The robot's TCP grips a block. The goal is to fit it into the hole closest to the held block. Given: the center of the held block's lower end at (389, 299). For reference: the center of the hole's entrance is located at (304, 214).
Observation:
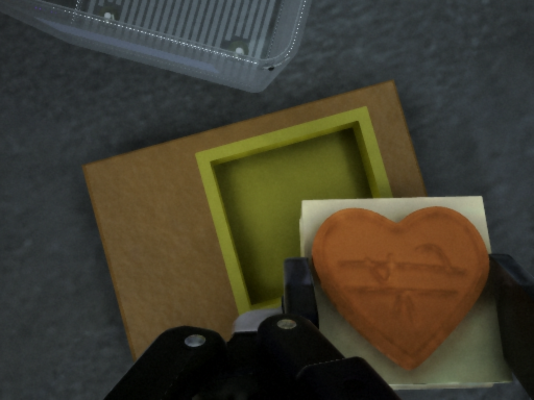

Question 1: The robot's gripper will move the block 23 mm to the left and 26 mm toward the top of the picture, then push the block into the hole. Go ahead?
No. Swing the block's tail end 19 degrees toward the bottom of the picture, pivoting on its leading end. Twist it 14 degrees anticlockwise, as seen from its tail end. Then make that move, and slide it straight in.

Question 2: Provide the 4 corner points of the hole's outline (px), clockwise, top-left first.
(209, 161), (358, 120), (401, 268), (250, 310)

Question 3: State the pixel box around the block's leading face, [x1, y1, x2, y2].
[299, 217, 490, 391]

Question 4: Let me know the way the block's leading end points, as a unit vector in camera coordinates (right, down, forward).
[0.01, 0.37, 0.93]

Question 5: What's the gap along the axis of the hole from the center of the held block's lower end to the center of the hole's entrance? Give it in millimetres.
Unclear from nearly end-on: probably 9 to 30 mm. A side view would help.

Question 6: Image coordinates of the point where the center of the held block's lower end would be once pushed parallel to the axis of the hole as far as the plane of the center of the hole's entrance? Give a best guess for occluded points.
(375, 291)

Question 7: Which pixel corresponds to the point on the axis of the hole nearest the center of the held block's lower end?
(309, 212)
